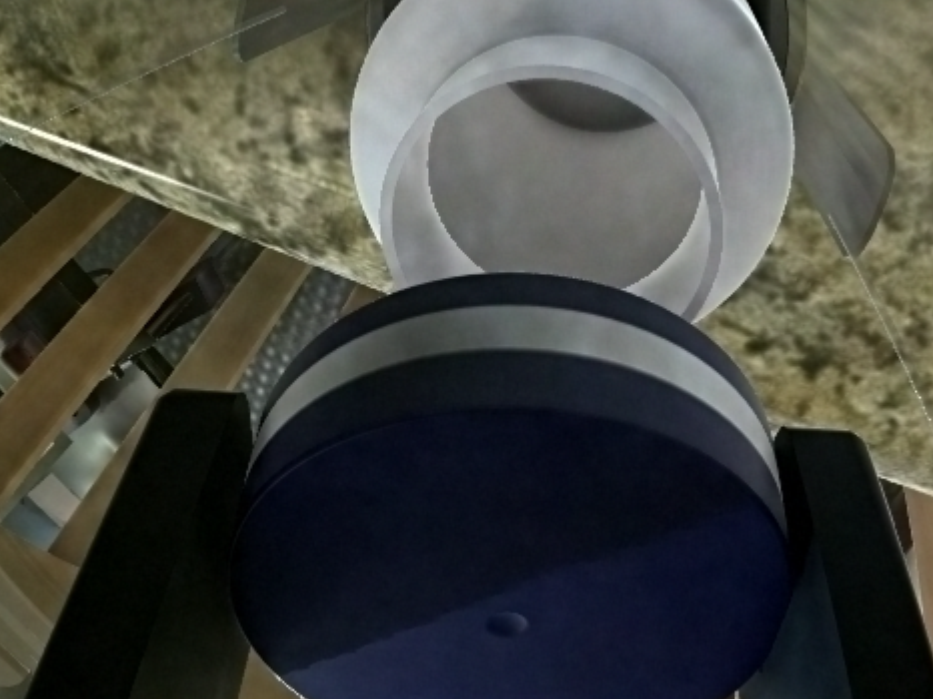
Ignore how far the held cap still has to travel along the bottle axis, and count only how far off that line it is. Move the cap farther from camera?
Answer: No
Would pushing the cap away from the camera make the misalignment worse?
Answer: Yes
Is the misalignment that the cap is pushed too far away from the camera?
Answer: Yes
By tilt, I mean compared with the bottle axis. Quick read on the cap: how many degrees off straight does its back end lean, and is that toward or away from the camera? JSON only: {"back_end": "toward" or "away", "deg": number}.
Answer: {"back_end": "away", "deg": 4}
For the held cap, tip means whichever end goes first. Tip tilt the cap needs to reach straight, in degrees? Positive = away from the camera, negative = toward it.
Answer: +4°
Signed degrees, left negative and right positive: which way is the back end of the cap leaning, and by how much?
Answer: +8°
